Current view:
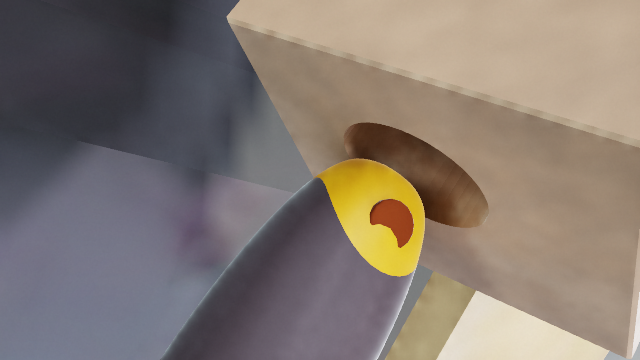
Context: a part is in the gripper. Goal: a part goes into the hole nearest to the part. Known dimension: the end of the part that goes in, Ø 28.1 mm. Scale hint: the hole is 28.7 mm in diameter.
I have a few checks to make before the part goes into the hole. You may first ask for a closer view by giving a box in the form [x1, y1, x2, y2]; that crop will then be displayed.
[140, 0, 500, 360]
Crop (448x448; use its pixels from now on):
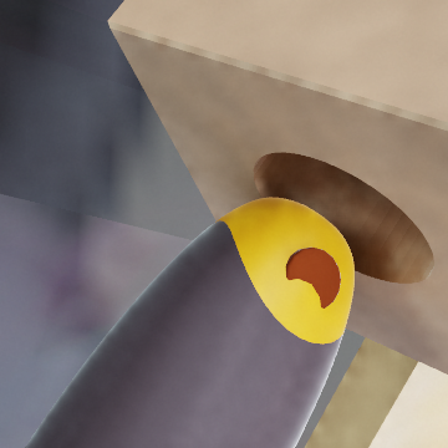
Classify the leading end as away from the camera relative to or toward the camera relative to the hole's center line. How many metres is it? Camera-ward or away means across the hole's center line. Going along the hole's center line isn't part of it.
0.0052 m away
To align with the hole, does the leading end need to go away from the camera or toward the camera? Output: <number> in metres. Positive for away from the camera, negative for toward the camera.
-0.0052
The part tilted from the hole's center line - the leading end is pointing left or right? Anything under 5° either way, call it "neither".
neither
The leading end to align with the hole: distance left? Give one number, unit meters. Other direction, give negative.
-0.0034
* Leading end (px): (311, 222)
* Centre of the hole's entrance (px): (340, 220)
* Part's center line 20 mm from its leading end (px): (237, 334)
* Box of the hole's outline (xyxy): [253, 152, 434, 283]
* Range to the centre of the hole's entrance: 13.0 cm
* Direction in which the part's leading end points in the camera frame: [0.54, -0.78, 0.32]
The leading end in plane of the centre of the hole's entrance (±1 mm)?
Yes
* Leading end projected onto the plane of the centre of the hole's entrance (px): (312, 220)
